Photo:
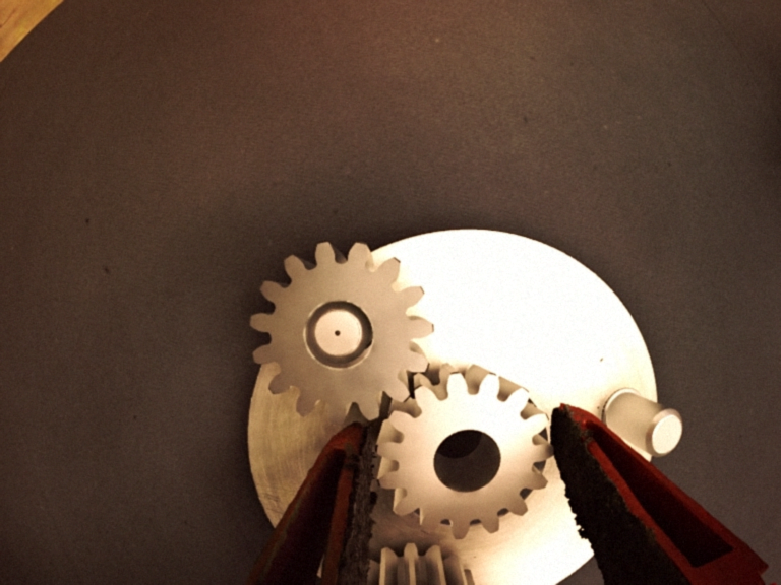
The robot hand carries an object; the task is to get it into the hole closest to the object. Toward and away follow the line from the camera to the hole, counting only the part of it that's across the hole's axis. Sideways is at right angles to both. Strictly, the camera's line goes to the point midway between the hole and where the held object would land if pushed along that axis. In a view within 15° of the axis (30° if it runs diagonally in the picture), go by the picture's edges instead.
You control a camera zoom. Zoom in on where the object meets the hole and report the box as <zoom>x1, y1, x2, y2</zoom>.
<zoom>300, 190, 670, 560</zoom>
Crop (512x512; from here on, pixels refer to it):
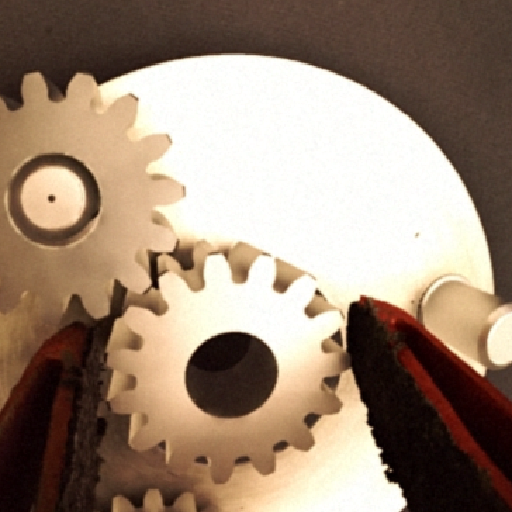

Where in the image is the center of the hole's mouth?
[234, 370]

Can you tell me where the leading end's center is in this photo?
[215, 337]

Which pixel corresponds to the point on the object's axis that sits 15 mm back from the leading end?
[224, 358]

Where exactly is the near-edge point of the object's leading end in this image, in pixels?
[174, 247]

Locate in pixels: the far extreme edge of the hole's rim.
[272, 455]

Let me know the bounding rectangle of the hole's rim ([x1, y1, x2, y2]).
[120, 261, 341, 466]

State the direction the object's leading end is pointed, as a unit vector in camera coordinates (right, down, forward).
[0.05, 0.09, 0.99]

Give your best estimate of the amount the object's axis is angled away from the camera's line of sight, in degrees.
16

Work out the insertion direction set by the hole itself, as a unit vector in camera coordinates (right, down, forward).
[0.01, 0.02, 1.00]

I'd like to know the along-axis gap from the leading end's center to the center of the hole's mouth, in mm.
3.5

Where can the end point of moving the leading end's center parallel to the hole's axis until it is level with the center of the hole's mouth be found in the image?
[213, 332]

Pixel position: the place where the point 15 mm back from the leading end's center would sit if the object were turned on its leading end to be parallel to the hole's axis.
[227, 364]

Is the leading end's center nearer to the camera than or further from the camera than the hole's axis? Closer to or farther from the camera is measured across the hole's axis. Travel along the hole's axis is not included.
Nearer

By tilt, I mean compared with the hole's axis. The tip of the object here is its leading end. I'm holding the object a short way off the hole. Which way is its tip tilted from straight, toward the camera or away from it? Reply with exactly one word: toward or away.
away

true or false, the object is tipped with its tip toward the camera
false

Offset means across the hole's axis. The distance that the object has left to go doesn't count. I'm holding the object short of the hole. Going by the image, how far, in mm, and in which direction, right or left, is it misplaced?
0.7 mm, left

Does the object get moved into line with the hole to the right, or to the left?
right

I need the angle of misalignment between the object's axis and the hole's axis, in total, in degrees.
5
